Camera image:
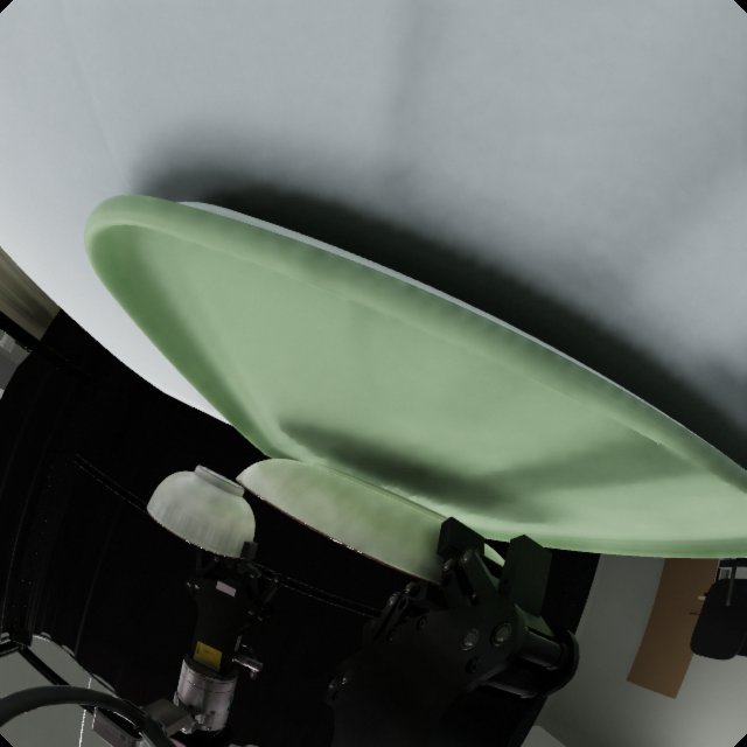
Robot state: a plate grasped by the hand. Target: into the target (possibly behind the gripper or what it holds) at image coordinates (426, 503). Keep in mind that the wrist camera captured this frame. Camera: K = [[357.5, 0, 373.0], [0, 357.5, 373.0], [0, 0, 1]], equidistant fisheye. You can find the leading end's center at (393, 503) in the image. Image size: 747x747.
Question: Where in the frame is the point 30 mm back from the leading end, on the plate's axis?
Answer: (372, 547)

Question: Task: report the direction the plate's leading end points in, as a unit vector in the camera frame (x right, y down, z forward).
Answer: [0.43, -0.82, 0.38]

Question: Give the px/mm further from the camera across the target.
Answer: 0.1

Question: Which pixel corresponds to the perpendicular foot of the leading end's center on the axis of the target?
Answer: (422, 513)

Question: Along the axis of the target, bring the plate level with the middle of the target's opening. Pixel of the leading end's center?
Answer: (397, 492)

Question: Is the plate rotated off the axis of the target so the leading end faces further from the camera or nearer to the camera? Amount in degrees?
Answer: further, 2.3 deg

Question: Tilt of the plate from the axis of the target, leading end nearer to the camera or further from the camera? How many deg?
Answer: further, 2.3 deg

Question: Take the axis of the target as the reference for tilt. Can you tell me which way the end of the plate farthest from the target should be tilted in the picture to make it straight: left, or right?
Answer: Right

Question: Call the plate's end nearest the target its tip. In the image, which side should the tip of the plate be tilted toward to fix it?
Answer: Left

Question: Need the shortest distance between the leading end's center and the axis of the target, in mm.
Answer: 19.7 mm
